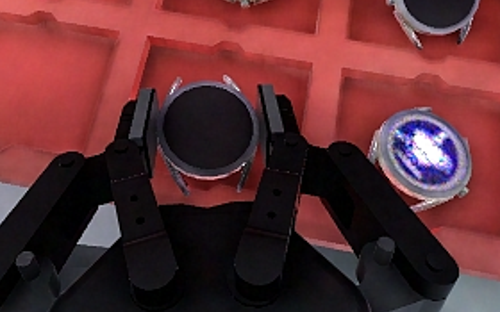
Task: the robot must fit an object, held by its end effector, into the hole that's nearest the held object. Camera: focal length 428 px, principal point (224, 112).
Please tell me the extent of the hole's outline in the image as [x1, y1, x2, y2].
[107, 27, 314, 207]
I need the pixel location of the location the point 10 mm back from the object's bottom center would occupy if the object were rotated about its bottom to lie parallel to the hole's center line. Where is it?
(205, 127)
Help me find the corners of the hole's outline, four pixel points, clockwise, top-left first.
(148, 27), (314, 54), (293, 207), (107, 171)
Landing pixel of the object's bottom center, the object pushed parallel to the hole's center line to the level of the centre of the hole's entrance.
(209, 142)
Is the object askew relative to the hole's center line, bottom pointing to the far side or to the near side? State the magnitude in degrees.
Near side, 3°
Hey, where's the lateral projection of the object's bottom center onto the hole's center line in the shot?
(214, 100)
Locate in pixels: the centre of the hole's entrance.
(215, 111)
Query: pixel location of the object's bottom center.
(207, 134)
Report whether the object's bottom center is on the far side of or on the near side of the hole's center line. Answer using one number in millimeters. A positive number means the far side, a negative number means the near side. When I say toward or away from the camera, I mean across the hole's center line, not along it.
-15.7
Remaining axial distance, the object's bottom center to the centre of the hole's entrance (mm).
Can't tell exactly at this size: about 0 to 20 mm. A closer look would settle it.
